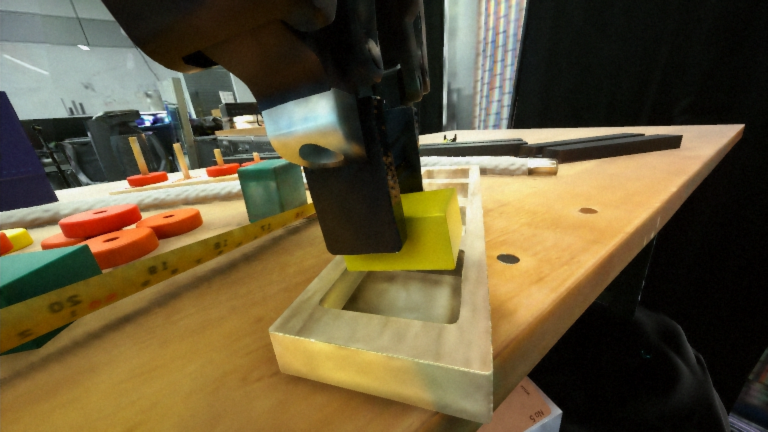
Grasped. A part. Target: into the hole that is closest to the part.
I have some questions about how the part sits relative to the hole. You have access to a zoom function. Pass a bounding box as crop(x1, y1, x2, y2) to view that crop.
crop(250, 140, 540, 430)
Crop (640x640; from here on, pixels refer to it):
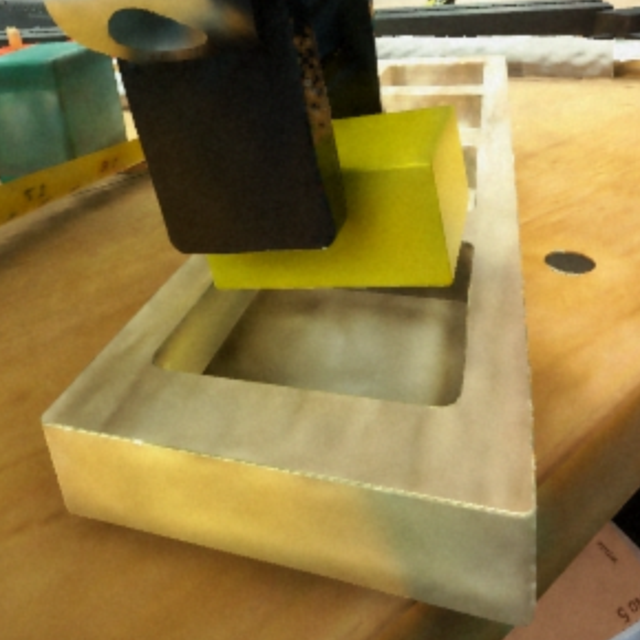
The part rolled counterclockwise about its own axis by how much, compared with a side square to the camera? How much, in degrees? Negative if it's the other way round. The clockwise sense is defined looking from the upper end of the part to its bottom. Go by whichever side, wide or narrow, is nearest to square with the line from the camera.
-19
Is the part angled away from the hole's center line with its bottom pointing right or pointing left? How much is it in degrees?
7° right
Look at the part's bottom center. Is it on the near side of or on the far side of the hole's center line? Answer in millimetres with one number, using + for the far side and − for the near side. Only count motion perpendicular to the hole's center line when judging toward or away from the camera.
4.7
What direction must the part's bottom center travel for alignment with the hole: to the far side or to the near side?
Near side
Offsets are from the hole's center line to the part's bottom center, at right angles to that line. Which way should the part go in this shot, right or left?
It should go left.
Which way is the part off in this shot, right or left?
It's off to the right.
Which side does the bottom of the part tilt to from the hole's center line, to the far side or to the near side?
Near side
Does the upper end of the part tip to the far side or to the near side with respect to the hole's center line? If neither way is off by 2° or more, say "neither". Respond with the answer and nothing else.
Far side
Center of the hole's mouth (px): (331,296)
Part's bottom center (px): (351,242)
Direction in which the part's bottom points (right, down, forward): [0.20, 0.94, 0.27]
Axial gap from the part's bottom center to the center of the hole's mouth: 6.1 mm
